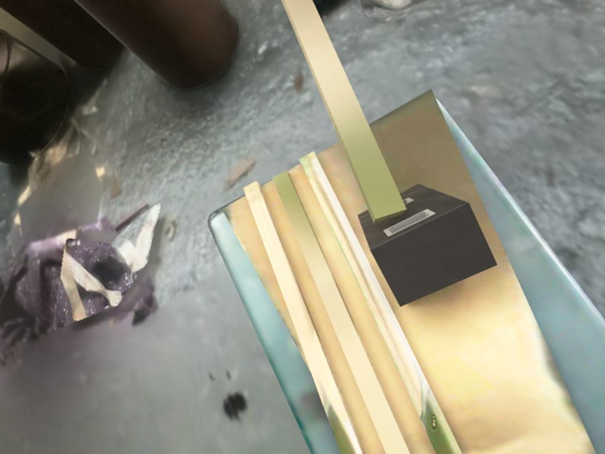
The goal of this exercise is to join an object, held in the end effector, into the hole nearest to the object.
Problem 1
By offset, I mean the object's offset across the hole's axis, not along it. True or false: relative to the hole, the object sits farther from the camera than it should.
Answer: True

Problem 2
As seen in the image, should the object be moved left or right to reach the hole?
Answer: Right

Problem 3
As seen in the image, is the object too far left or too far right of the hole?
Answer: Too far left

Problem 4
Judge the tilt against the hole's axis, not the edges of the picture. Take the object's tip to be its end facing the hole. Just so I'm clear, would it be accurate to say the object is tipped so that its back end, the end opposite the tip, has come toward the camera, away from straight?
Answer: No

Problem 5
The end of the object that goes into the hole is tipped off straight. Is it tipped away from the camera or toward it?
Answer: toward
